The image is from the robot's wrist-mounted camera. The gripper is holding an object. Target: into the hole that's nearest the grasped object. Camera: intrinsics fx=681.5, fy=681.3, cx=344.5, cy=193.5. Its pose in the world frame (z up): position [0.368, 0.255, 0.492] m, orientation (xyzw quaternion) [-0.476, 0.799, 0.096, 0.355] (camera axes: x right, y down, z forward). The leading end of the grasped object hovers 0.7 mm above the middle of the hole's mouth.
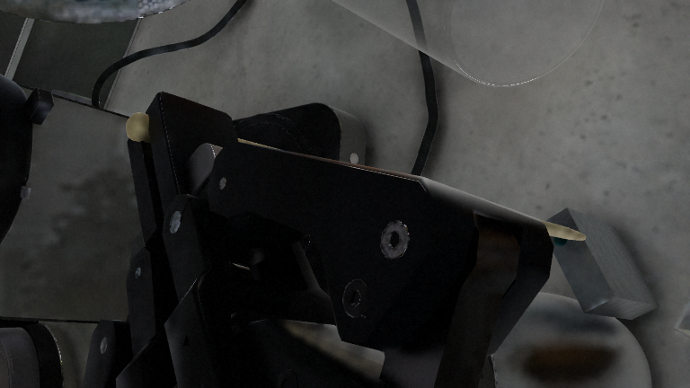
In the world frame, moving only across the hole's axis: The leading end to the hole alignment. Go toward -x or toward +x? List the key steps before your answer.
Move toward the bottom of the picture ≈ 3.9 mm, along [-0.67, 0.74, 0.00]
Move away from the viewer ≈ 10.8 mm, along [0.74, 0.67, 0.00]
x: 3.9 × -0.67 + 10.8 × 0.74 = 5.4 mm
Answer: +x
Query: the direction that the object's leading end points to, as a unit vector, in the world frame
[-0.03, -0.09, -1.00]
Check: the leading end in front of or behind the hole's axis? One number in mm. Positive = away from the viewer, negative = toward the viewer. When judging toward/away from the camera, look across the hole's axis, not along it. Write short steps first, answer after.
Leading end at [584, 237], hole at [560, 238]
Gap along the axis ≈ 0.7 mm
Pushed straight in, it lands at [584, 237]
Its miss has a component of 22.3 px toward the viewer
Scale that way ≈ 2.07 px/mm
Offset = 22.3 / 2.07 = 10.8 mm
Answer: -10.8
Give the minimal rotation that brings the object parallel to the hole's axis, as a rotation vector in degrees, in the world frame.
[5, -2, 0]
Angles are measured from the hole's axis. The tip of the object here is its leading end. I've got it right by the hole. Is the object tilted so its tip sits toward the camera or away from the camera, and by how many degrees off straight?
Tip toward the camera, 5°
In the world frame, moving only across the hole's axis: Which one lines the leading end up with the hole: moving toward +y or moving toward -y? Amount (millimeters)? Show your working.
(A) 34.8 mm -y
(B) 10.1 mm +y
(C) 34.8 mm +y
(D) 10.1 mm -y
Move toward the bottom of the picture ≈ 3.9 mm, along [-0.67, 0.74, 0.00]
Move away from the viewer ≈ 10.8 mm, along [0.74, 0.67, 0.00]
y: 3.9 × 0.74 + 10.8 × 0.67 = 10.1 mm
Answer: B
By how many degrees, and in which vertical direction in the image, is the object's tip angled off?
2° up
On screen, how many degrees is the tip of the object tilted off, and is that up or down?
2°, up
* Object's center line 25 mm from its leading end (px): [555, 230]
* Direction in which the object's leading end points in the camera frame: [0.73, 0.16, 0.67]
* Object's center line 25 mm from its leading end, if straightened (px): [560, 229]
